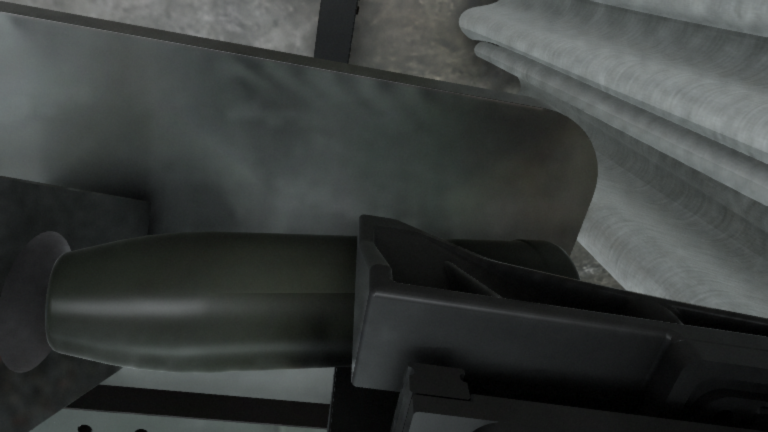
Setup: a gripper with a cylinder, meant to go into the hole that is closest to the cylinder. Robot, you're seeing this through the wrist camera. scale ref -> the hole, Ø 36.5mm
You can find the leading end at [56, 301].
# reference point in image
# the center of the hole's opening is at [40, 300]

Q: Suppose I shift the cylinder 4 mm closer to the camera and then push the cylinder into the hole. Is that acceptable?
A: Not yet. That move goes the wrong way. Tilt the cylinder's tail end 7° down in the image and 12° closer to the camera, pivoting on its leading end. Shift the cylinder 4 mm farther from the camera. Then guide it straight in.
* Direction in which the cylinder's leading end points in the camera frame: [-0.94, -0.05, -0.33]
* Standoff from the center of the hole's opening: 6 mm
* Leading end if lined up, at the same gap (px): [63, 302]
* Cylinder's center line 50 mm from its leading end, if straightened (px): [254, 321]
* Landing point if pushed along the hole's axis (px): [31, 299]
